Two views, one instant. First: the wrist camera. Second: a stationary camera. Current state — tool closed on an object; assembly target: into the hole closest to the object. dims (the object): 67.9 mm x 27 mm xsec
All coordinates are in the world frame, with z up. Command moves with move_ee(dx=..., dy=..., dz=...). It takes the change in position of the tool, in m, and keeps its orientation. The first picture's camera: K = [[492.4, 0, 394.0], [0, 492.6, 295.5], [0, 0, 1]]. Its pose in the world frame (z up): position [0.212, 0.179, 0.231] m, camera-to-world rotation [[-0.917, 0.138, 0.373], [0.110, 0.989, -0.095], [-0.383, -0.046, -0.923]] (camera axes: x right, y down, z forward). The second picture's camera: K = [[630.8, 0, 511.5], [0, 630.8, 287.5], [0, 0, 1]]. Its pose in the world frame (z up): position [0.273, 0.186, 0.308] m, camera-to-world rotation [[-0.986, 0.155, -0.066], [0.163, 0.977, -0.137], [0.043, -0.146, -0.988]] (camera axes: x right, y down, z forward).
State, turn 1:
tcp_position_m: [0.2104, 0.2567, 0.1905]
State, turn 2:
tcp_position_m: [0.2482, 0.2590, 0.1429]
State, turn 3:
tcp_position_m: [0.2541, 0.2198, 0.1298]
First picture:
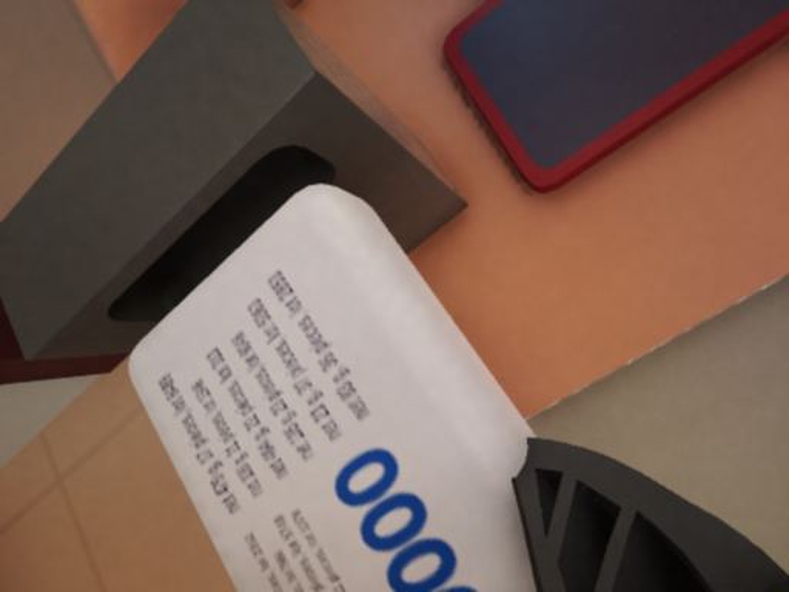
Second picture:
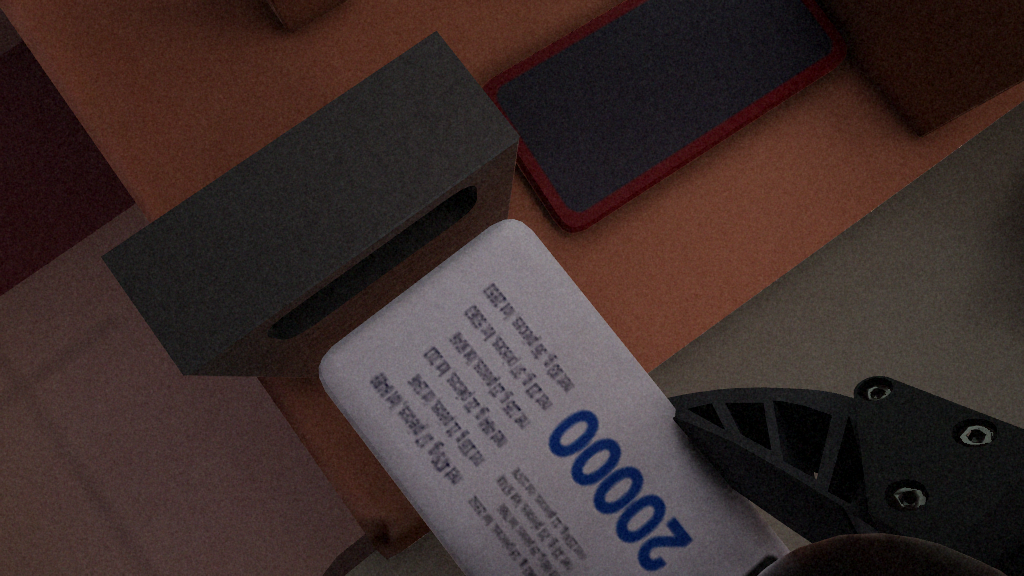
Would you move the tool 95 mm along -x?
move_ee(dx=-0.0950, dy=0.0000, dz=0.0000)

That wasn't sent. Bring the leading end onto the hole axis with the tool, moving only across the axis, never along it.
move_ee(dx=0.0037, dy=0.0020, dz=-0.0067)

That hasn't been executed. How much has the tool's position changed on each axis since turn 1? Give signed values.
[0.0437, -0.0369, -0.0607]
